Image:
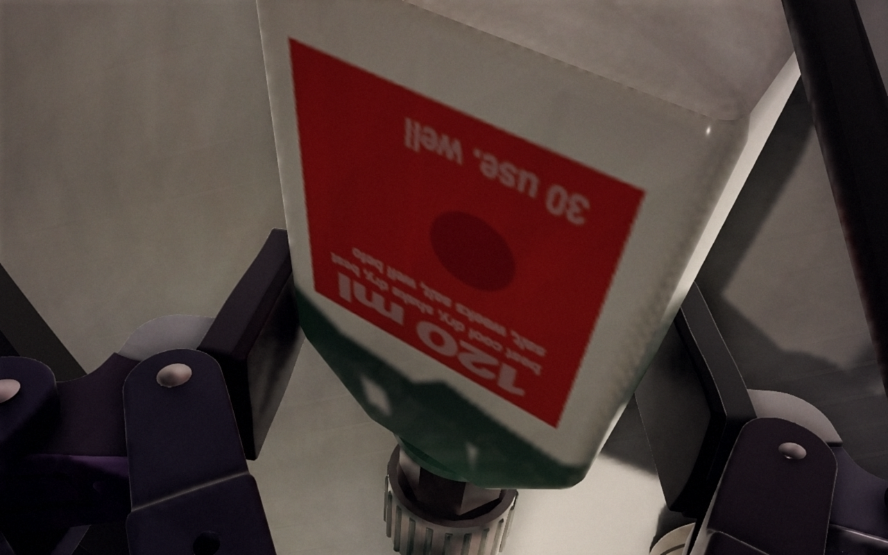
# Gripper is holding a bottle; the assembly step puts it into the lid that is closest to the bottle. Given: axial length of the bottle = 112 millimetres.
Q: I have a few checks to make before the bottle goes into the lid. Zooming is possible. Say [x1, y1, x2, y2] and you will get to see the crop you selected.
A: [110, 25, 640, 555]
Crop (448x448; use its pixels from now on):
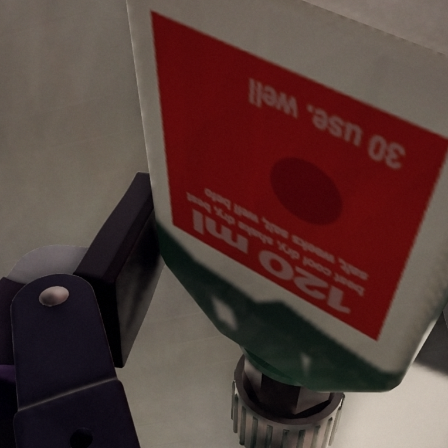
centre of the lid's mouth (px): [290, 377]
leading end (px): [291, 369]
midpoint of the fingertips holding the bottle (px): [309, 215]
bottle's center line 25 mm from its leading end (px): [300, 318]
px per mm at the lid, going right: 3.6
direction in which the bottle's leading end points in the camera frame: [-0.07, 0.68, 0.73]
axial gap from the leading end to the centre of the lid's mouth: 5.7 mm
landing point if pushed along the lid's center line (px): [289, 382]
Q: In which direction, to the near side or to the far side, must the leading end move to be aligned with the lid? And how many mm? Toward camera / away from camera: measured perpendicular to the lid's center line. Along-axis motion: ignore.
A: 1.6 mm to the far side
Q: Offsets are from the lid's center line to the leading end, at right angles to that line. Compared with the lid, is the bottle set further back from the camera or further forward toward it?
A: Further forward
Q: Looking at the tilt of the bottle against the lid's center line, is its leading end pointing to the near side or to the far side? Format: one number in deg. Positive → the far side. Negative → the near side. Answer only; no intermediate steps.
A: 10.1
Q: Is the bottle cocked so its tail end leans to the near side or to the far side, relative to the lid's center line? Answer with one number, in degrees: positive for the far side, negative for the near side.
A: -10.1
